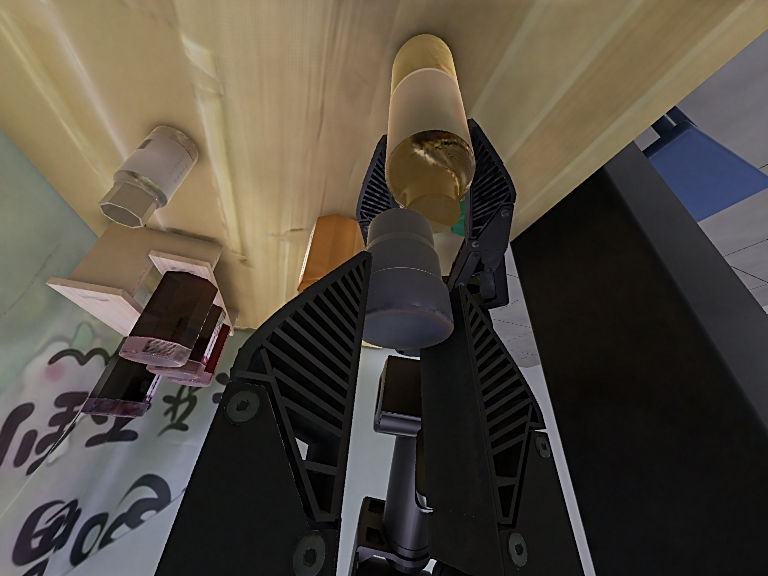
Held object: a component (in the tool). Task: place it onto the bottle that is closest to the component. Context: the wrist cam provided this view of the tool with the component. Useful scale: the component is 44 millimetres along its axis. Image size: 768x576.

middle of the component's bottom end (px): (400, 233)
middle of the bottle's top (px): (431, 215)
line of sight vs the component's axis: 45 degrees
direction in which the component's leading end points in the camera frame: [0.04, -0.83, 0.55]
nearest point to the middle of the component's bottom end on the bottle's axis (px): (433, 240)
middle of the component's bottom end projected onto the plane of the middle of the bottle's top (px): (400, 208)
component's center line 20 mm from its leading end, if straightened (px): (399, 273)
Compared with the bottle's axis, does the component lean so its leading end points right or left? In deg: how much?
1 degree left
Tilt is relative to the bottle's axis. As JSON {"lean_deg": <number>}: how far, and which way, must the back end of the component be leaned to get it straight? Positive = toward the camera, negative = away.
{"lean_deg": -3}
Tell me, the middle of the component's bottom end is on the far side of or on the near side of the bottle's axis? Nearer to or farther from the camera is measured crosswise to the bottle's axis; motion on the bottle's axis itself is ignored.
near side
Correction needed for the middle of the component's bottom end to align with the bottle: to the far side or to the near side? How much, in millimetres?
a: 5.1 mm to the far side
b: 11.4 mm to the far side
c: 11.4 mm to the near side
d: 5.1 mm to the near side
a
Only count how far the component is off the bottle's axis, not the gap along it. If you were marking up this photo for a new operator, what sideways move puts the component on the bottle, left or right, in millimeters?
Right, 13.8 mm
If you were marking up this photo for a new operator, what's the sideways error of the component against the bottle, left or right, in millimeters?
Left, 13.8 mm
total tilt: 3 degrees
